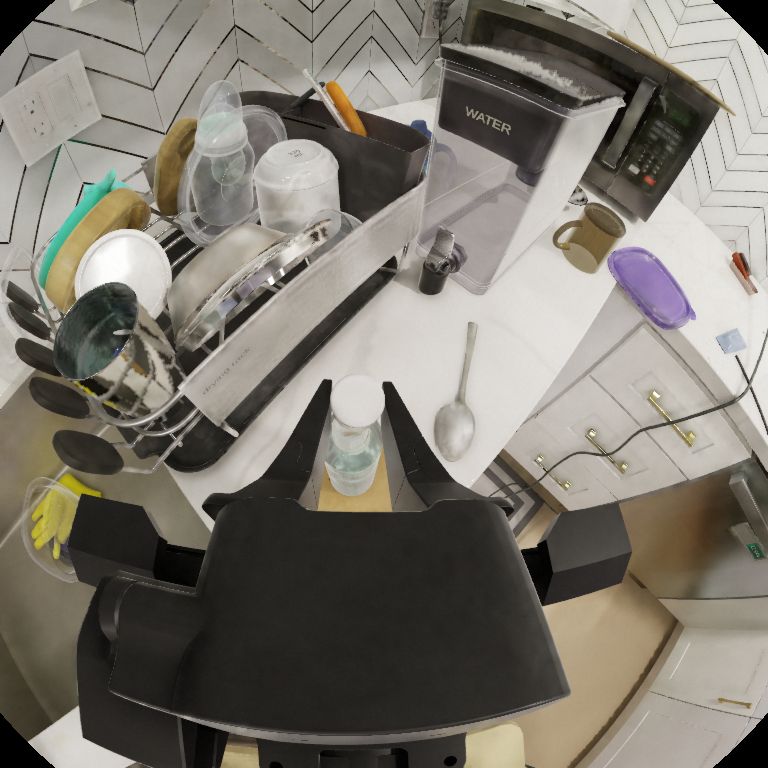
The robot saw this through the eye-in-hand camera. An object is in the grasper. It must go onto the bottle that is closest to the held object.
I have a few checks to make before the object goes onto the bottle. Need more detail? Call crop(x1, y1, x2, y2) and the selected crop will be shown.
crop(290, 340, 410, 460)
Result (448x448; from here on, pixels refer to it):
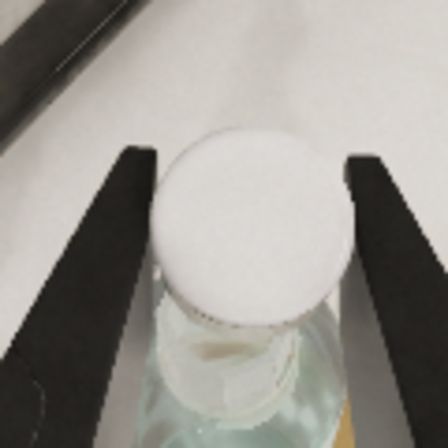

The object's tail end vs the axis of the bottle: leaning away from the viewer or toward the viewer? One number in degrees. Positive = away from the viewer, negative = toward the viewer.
-15

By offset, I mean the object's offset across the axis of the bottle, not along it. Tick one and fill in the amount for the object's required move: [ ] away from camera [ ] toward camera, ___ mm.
Toward camera, 5.0 mm
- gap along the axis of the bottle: 10.4 mm
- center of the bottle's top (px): (225, 313)
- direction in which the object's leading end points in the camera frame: [-0.09, 0.18, 0.98]
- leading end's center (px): (249, 247)

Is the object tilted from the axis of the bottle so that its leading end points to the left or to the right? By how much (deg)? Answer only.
0°
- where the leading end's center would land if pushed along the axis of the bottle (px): (248, 277)
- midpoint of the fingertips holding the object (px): (235, 177)
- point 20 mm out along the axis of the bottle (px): (224, 257)
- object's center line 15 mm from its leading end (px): (251, 231)
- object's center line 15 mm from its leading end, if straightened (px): (250, 199)
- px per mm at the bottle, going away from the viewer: 7.3
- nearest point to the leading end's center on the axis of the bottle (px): (224, 286)
